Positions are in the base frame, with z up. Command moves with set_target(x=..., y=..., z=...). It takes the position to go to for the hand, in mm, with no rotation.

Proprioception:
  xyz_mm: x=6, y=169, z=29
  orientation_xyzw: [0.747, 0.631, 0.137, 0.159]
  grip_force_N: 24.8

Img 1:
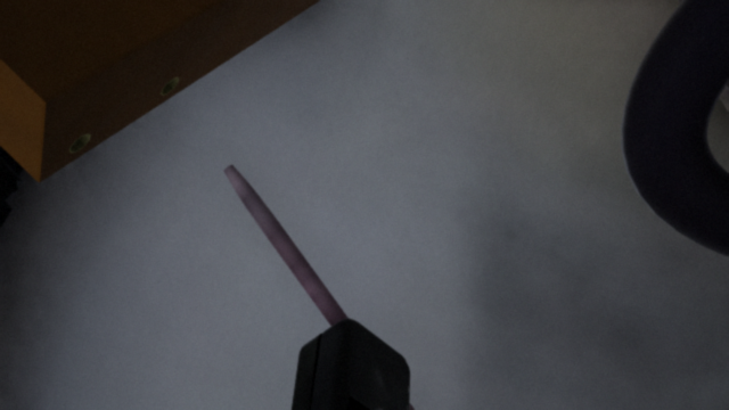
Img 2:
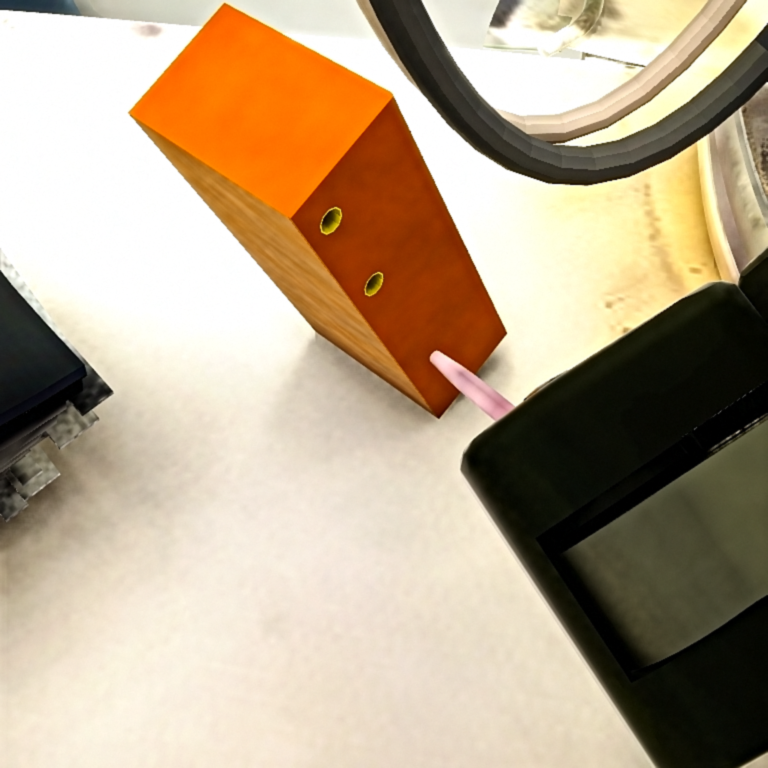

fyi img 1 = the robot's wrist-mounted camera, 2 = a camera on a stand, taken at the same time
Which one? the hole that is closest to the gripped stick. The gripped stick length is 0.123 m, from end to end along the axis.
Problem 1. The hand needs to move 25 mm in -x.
set_target(x=-19, y=169, z=29)
